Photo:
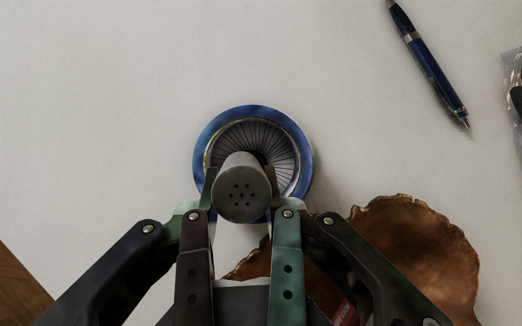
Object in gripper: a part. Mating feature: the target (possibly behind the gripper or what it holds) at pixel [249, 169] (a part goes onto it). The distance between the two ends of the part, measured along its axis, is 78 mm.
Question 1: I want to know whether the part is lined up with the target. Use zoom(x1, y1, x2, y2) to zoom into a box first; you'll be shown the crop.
zoom(190, 110, 290, 210)
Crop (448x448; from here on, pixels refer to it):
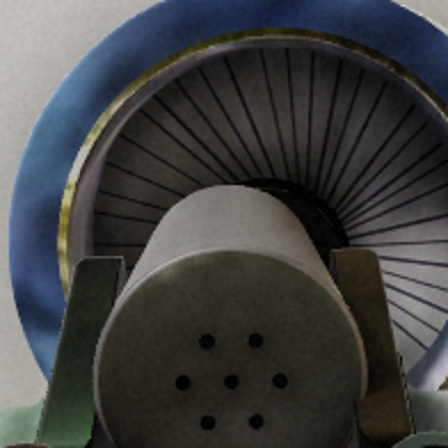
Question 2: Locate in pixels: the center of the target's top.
(265, 267)
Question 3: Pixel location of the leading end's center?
(230, 268)
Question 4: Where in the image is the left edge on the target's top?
(186, 267)
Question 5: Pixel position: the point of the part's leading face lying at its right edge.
(314, 267)
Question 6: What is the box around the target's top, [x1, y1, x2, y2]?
[188, 190, 342, 343]
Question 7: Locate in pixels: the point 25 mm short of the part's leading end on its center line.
(230, 293)
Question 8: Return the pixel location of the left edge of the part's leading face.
(145, 269)
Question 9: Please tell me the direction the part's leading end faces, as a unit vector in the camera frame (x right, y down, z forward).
[-0.08, -0.14, 0.99]
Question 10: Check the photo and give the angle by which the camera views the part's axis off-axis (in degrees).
9
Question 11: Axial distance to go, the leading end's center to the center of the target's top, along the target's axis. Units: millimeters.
Hard to tell from nearly end-on: about 0 to 13 mm. A look from the side would settle it.
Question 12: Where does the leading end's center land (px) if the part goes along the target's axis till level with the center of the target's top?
(231, 267)
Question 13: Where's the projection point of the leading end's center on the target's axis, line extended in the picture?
(265, 269)
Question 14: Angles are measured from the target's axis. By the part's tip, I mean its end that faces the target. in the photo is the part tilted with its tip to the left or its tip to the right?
left
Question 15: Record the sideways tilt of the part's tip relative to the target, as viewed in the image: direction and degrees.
Left, 3°
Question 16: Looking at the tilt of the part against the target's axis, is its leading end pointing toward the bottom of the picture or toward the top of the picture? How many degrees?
2° up
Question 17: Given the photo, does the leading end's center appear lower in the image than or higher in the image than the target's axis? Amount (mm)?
0.1 mm higher
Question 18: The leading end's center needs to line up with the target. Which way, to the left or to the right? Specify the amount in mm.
6.5 mm right
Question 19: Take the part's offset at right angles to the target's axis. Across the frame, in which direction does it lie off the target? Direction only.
left
